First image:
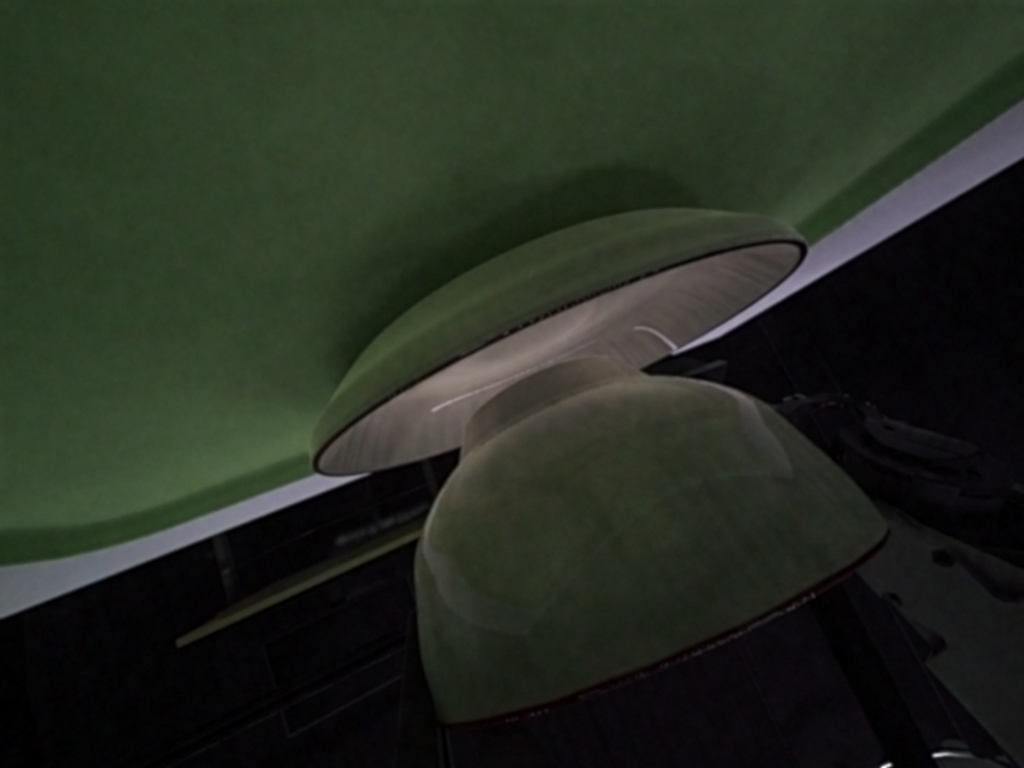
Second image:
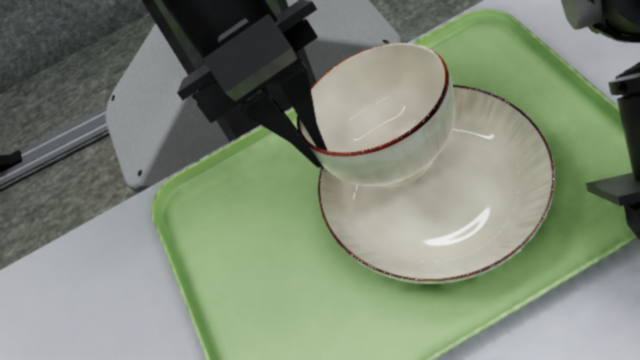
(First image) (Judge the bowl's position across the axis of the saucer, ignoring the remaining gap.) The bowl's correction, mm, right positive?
6.4 mm
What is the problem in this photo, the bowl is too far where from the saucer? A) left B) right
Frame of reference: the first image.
A
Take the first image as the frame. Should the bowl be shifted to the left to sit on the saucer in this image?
No
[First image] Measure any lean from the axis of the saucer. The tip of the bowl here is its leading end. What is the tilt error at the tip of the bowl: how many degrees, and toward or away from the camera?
14.2° away from the camera
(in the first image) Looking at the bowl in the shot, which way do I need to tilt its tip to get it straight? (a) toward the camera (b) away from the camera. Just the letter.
a
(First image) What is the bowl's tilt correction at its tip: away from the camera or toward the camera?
The tip needs 14.2° toward the camera.
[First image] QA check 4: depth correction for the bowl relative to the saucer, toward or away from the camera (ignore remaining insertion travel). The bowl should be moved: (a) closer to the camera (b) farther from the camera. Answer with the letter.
b
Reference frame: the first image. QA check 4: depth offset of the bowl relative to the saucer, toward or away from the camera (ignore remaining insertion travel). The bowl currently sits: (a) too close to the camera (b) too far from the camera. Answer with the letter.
a
